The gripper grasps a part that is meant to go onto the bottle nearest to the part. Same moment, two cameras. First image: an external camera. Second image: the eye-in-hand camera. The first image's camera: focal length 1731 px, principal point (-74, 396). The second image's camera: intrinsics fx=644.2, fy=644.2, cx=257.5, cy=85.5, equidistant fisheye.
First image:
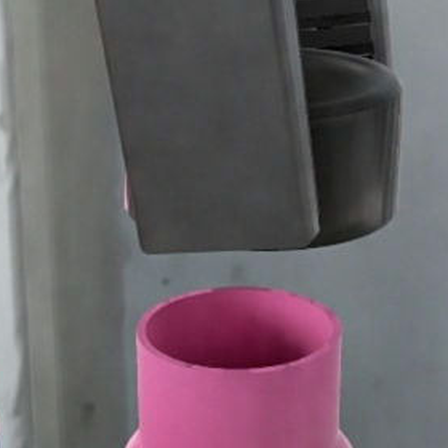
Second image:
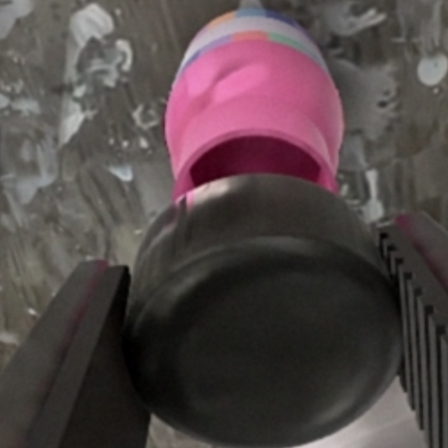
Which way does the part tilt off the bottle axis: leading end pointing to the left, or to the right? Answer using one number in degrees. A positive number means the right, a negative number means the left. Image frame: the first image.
-1
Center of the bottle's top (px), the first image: (237, 327)
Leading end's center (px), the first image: (259, 205)
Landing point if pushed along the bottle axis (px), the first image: (258, 331)
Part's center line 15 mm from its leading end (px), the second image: (265, 351)
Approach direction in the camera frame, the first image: [0.08, 0.89, 0.46]
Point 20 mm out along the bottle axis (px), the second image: (257, 272)
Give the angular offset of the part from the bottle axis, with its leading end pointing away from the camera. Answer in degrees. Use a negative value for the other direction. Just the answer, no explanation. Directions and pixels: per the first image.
-3
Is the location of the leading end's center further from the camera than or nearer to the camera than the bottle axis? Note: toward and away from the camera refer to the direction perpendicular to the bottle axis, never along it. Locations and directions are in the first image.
Nearer
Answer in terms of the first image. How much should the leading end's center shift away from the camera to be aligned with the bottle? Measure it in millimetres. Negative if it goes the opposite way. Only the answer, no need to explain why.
1.2
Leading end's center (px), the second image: (257, 284)
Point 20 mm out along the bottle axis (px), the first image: (237, 192)
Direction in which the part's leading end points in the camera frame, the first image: [0.05, 0.91, 0.42]
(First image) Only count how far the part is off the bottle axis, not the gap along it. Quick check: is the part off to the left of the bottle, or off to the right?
It's off to the right.
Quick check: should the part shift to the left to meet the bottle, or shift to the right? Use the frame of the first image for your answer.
It should shift to the left.
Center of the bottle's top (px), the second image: (255, 206)
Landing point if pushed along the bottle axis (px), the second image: (256, 223)
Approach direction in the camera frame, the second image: [-0.01, -0.28, 0.96]
